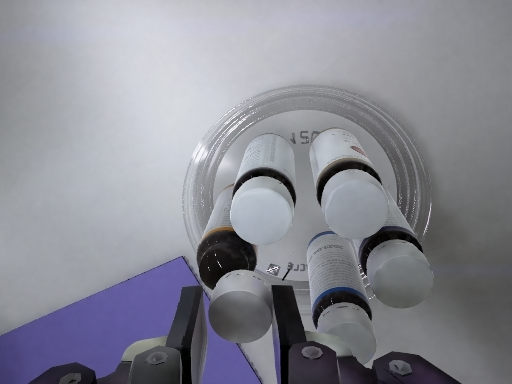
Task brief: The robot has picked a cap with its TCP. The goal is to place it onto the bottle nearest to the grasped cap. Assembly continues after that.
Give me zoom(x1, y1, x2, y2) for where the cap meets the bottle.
zoom(180, 204, 360, 384)
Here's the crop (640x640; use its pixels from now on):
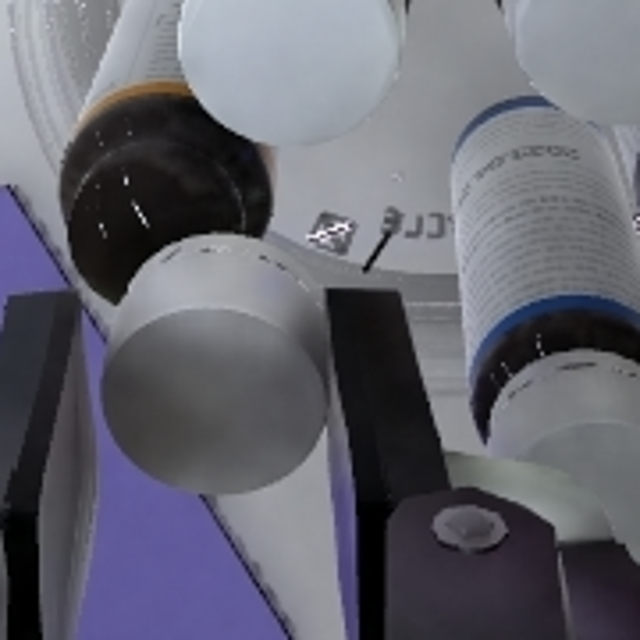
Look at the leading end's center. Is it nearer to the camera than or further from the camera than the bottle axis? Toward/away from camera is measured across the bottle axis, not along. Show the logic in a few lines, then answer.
Leading end at (224, 321), bottle at (153, 241)
Gap along the axis ≈ 8.7 mm
Pushed straight on, it lands at (232, 275)
Its miss has a component of 17.7 px further from the camera
Scale that way ≈ 8.26 px/mm
Offset = 17.7 / 8.26 = 2.1 mm
Answer: further
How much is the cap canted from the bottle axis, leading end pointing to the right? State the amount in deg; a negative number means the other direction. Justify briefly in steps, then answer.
Leading end at (224, 321)
10 mm back along its center line: (216, 382)
If it were straight, that would be at (215, 381)
The difference has a component of 1.5 px to the right
At about 10.59 px/mm, that's 1.5 / 10.59 = 0.1 mm
Its back end leans asin(0.1 / 10) = 1° that way, so its leading end points to the left
Answer: -1
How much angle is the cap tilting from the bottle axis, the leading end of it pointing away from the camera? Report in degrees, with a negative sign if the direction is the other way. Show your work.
If it were straight, the cap would be seen about 33° from end-on
It's seen about 34° from end-on
Its back end leans 34 - 33 = 1° further from the camera, so its leading end points nearer to the camera
Answer: -1
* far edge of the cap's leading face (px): (206, 405)
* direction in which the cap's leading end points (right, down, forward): [0.05, -0.36, 0.93]
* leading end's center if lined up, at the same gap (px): (141, 285)
